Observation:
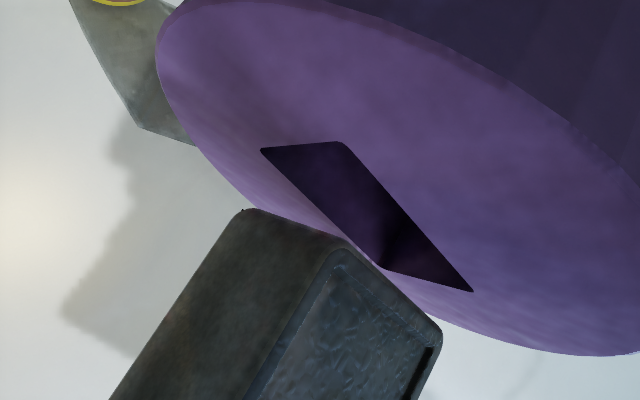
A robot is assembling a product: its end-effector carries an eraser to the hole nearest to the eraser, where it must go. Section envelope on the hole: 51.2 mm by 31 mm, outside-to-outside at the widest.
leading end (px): [352, 269]
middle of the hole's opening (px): [366, 221]
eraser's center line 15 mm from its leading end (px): [317, 329]
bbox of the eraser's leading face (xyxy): [247, 200, 449, 332]
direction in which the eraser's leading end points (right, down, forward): [0.51, -0.82, 0.26]
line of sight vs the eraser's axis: 80.8°
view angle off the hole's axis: 70.2°
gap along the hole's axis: 10.6 mm
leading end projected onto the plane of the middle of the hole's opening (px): [375, 230]
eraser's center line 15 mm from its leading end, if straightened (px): [317, 329]
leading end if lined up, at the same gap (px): [343, 260]

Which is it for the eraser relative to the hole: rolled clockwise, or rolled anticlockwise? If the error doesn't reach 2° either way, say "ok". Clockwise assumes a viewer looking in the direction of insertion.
clockwise

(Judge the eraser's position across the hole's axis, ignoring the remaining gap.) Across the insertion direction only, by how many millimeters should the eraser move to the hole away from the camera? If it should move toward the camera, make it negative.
-2.5 mm

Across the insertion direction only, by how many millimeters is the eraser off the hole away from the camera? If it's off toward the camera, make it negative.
+2.5 mm

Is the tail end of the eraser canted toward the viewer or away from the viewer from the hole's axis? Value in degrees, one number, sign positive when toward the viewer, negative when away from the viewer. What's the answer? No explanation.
-4.1
